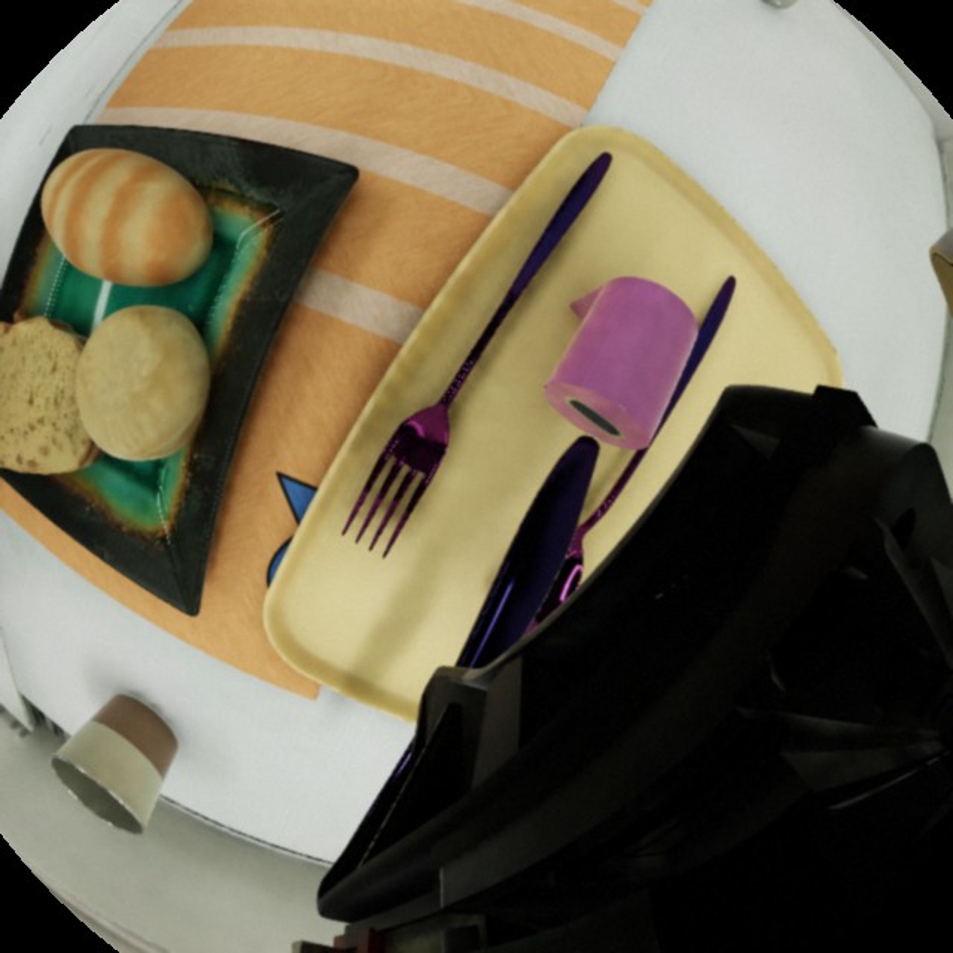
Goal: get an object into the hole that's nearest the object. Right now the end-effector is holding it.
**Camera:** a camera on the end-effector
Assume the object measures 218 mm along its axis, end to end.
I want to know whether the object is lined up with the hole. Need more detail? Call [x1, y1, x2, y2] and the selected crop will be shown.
[390, 340, 650, 600]
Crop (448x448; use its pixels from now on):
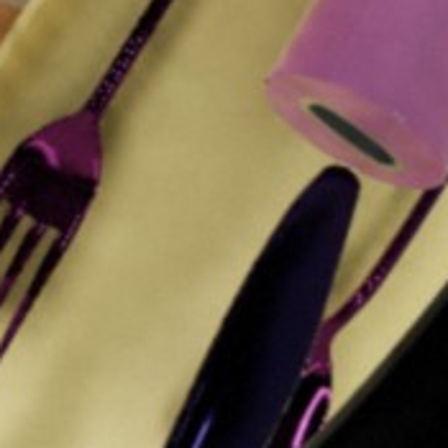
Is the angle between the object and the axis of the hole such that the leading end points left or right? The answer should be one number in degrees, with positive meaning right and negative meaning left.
-4.5
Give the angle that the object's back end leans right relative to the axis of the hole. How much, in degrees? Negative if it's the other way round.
4.5
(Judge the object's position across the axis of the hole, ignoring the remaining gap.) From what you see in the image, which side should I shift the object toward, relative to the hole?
The left
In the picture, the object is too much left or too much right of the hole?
Too much right
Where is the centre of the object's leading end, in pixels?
(346, 167)
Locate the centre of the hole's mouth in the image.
(352, 135)
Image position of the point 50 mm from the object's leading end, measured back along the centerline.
(226, 421)
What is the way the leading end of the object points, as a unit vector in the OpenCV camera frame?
[0.44, -0.89, 0.07]
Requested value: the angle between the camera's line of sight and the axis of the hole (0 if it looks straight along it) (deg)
70.2 degrees
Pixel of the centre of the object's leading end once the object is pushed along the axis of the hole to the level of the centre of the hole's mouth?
(359, 144)
